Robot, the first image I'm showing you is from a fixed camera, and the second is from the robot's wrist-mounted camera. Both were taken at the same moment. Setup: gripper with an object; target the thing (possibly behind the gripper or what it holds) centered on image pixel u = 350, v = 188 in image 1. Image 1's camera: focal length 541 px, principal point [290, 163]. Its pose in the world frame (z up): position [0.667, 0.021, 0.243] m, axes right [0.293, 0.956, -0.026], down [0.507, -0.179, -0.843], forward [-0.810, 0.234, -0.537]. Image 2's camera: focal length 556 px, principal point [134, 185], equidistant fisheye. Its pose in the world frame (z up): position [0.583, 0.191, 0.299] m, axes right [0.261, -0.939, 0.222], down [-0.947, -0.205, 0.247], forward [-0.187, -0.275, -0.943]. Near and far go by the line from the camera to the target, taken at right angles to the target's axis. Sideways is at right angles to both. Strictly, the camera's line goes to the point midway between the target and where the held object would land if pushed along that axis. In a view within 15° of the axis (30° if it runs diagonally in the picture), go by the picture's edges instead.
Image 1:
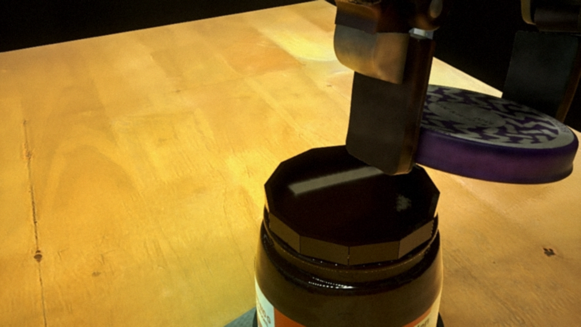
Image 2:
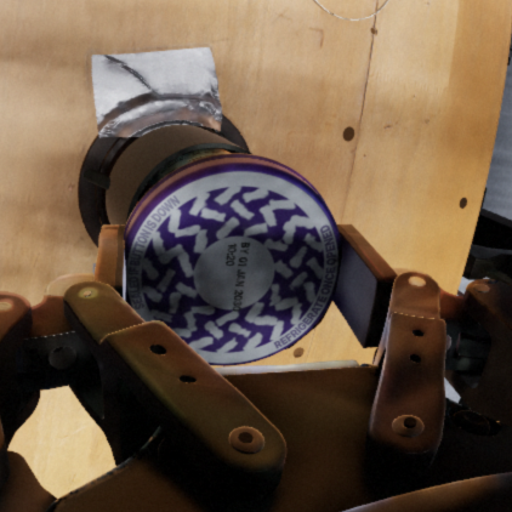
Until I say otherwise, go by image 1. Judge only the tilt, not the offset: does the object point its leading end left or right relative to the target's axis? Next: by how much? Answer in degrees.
left, 7°
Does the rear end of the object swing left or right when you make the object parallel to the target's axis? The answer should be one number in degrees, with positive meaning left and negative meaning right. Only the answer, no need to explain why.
+7
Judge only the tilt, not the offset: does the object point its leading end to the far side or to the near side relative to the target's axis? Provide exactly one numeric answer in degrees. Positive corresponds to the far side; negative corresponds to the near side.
-12
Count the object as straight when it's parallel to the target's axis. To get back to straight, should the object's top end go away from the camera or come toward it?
Toward
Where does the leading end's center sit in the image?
[459, 139]
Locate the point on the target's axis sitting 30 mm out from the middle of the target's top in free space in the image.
[354, 110]
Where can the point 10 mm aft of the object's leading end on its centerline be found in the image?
[467, 110]
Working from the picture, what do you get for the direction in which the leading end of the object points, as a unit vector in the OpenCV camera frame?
[-0.14, 0.92, 0.38]
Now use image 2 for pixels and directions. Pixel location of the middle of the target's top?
[272, 286]
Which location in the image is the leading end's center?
[230, 260]
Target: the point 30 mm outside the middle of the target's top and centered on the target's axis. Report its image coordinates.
[312, 323]
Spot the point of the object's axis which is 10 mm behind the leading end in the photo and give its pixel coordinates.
[235, 276]
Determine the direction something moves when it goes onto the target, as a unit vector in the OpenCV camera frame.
[-0.22, -0.25, 0.94]
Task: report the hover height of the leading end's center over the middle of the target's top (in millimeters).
21 mm
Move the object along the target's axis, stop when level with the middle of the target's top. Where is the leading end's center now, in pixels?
[207, 238]
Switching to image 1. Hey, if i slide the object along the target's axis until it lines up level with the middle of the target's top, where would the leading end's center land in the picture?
[450, 192]
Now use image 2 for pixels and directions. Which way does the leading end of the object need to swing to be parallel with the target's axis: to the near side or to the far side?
near side
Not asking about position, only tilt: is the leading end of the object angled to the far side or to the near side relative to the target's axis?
far side
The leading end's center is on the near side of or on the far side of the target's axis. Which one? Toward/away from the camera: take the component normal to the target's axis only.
near side
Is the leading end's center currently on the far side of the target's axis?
no
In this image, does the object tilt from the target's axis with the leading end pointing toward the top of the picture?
yes
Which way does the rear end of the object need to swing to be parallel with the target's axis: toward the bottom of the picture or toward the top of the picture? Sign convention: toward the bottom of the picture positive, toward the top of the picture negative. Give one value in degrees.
-12
